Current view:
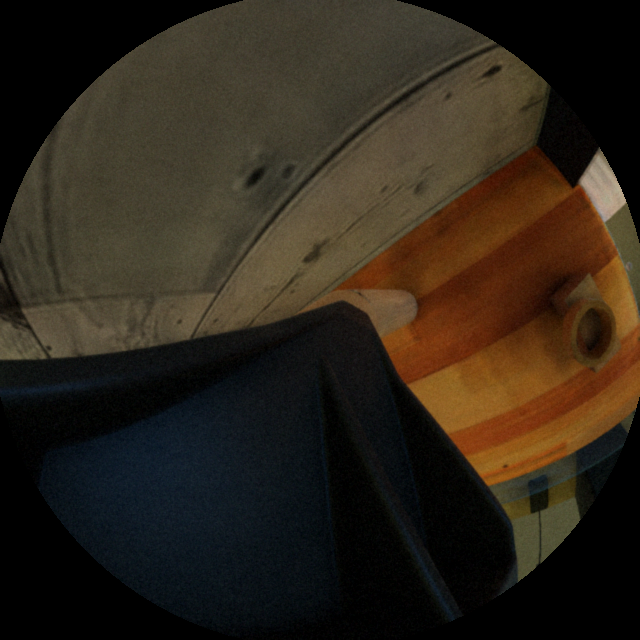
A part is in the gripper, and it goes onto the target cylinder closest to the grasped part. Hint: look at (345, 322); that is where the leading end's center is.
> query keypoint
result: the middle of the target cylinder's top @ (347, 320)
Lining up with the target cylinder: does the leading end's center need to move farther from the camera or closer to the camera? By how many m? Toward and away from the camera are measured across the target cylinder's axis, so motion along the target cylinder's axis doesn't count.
farther, 0.0034 m

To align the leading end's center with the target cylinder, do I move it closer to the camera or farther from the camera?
farther

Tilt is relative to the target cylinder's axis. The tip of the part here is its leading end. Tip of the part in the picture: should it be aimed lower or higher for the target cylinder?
lower

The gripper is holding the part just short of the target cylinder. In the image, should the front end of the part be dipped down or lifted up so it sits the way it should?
down

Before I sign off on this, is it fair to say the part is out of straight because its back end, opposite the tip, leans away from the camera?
No
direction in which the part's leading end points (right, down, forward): [0.42, -0.34, 0.84]
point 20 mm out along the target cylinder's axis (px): (322, 326)
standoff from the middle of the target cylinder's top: 0.0075 m
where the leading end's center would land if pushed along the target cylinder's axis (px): (353, 320)
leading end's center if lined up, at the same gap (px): (338, 322)
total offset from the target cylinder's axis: 0.0034 m
